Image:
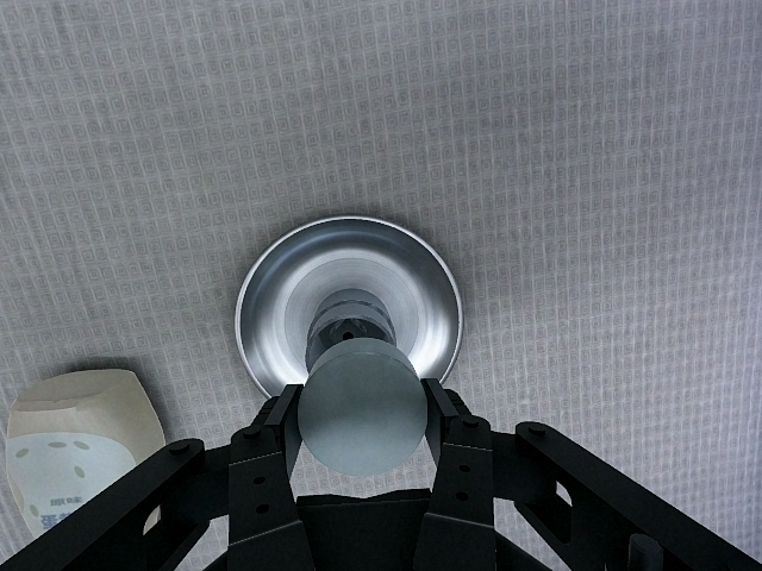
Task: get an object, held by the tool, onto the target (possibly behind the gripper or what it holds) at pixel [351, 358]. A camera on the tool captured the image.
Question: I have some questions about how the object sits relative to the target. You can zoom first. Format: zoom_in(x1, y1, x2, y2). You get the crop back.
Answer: zoom_in(260, 290, 460, 490)
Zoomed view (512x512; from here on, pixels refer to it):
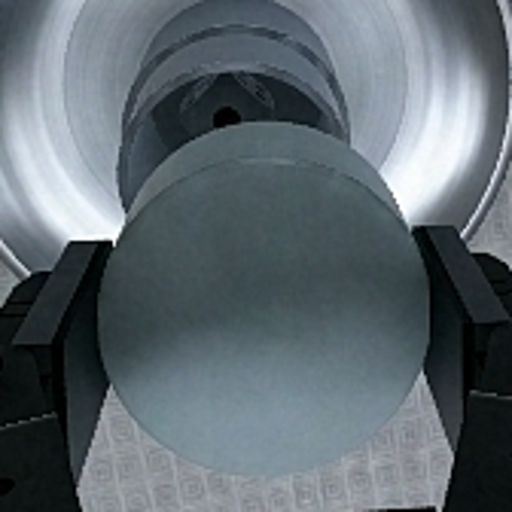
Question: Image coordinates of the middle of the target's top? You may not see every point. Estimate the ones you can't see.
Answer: (236, 174)
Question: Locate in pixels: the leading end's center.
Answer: (265, 262)
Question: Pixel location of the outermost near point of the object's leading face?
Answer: (262, 120)
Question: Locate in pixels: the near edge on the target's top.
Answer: (233, 61)
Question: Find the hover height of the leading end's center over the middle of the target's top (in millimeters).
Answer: 14.4 mm
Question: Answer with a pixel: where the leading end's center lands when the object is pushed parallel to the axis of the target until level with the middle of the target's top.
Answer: (263, 224)
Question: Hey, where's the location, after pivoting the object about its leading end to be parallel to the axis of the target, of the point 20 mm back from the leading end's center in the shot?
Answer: (269, 327)
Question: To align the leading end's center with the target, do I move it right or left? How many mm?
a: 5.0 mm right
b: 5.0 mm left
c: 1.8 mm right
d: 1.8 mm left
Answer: b
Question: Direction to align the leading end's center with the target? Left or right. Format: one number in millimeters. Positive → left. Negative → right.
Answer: 5.0
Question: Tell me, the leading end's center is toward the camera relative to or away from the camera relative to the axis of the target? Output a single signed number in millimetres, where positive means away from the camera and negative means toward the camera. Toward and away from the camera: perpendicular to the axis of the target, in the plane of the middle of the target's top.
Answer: 10.6
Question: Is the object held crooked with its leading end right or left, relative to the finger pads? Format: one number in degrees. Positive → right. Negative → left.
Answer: 0.0
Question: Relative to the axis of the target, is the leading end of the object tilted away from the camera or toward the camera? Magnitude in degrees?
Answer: Away, 5.9°
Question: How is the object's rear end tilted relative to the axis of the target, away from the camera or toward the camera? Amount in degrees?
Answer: Toward, 5.9°
